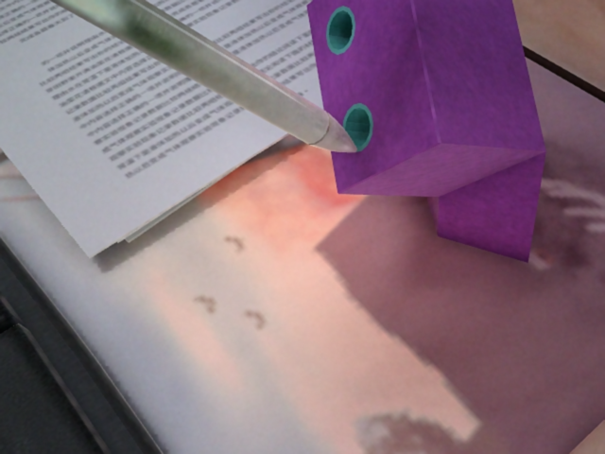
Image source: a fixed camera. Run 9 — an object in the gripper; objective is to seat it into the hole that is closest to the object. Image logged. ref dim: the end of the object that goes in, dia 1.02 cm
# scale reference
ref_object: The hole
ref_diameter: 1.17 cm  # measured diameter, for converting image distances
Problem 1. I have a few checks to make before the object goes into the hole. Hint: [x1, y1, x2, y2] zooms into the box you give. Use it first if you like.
[180, 0, 430, 250]
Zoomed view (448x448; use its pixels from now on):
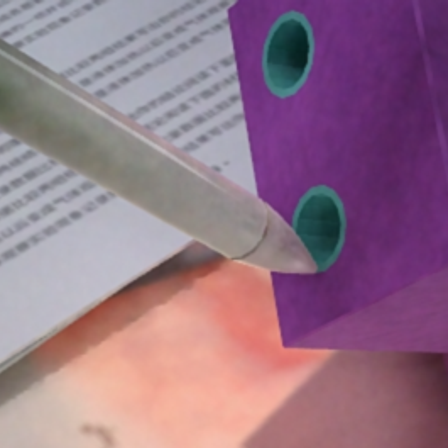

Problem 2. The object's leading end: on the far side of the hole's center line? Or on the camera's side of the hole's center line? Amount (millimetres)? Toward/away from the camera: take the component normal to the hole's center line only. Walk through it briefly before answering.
Leading end at [313, 269], hole at [317, 229]
Gap along the axis ≈ 5.4 mm
Pushed straight in, it lands at [339, 271]
Its miss has a component of 25.5 px towards the camera
Scale that way ≈ 3.87 px/mm
Offset = 25.5 / 3.87 = 6.6 mm
Final answer: 6.6 mm to the camera's side

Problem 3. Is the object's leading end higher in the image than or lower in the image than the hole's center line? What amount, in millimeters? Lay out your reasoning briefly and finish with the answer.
Leading end at [313, 269], hole at [317, 229]
Gap along the axis ≈ 5.4 mm
Pushed straight in, it lands at [339, 271]
Its miss has a component of 40.1 px down in the image
Scale that way ≈ 6.2 px/mm
Offset = 40.1 / 6.2 = 6.5 mm
Final answer: 6.5 mm lower

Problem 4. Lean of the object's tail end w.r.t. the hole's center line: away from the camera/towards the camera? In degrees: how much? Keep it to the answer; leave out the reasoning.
10 degrees towards

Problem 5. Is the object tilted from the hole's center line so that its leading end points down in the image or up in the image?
Down

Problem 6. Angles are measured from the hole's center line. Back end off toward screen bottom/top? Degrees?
Toward screen top, 18°
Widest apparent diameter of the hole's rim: 71 px
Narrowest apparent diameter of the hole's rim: 44 px
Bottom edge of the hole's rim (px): [314, 265]
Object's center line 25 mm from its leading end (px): [211, 209]
